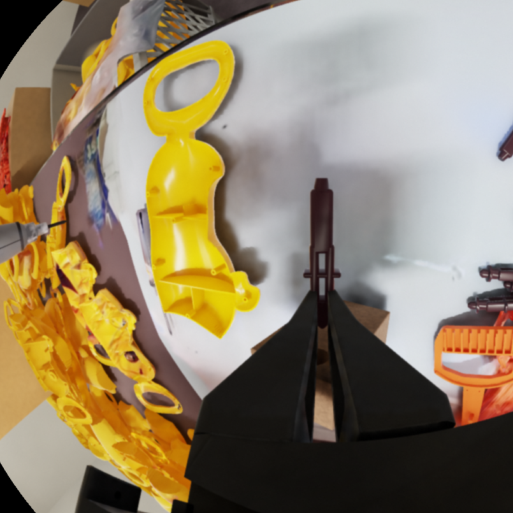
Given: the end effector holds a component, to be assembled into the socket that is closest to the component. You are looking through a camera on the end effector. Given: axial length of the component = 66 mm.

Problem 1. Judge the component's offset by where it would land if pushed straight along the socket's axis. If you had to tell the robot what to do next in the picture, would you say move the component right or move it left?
I'd say move it left.
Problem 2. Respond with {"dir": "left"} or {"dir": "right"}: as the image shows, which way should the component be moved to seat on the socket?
{"dir": "left"}
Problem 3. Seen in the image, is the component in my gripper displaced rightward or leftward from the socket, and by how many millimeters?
Rightward, 2.9 mm
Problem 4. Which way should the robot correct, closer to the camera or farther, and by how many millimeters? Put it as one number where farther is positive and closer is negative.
-2.7 mm
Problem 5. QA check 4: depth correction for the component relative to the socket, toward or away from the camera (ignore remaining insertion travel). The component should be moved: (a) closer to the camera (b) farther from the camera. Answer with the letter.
a
